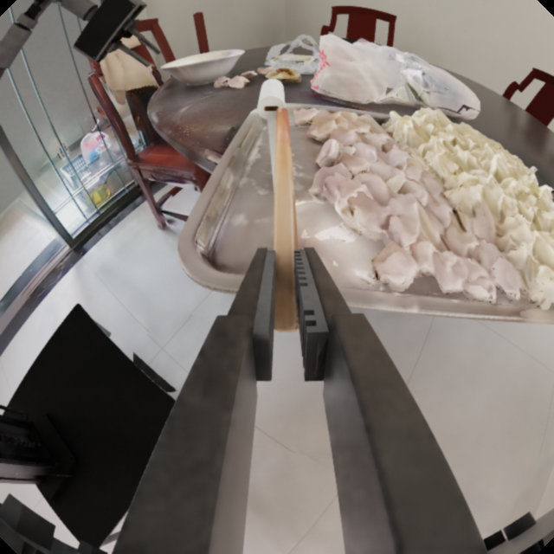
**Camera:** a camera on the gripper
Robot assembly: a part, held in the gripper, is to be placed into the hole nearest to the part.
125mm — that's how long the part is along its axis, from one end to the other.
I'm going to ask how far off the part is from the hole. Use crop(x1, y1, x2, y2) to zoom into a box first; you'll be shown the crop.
crop(230, 70, 330, 170)
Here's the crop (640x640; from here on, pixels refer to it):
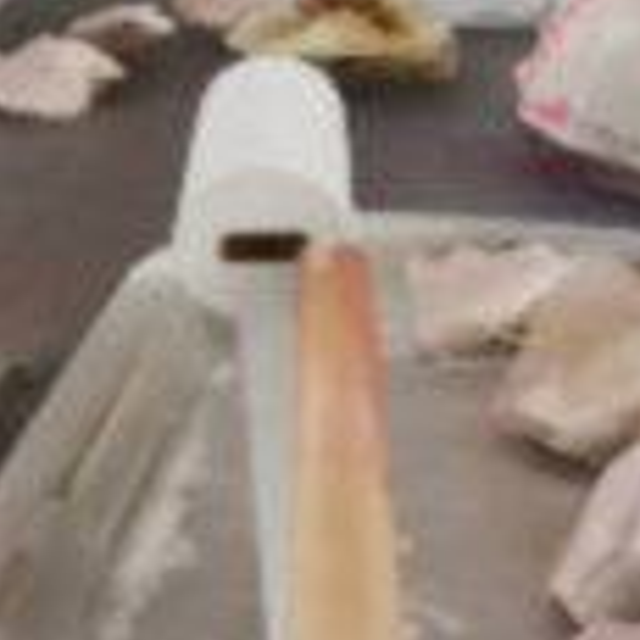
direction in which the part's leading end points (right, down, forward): [0.00, -0.93, 0.38]
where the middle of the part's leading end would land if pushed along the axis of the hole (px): [331, 245]
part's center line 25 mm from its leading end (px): [337, 403]
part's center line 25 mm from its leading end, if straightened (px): [336, 351]
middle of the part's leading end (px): [332, 251]
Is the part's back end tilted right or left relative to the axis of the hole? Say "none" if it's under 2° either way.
none
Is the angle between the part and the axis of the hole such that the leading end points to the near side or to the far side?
near side
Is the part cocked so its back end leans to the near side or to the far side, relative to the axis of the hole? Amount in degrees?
12° to the far side
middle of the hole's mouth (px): [263, 247]
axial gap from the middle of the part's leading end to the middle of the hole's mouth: 2 mm
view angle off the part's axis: 31°
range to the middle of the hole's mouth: 16.6 cm
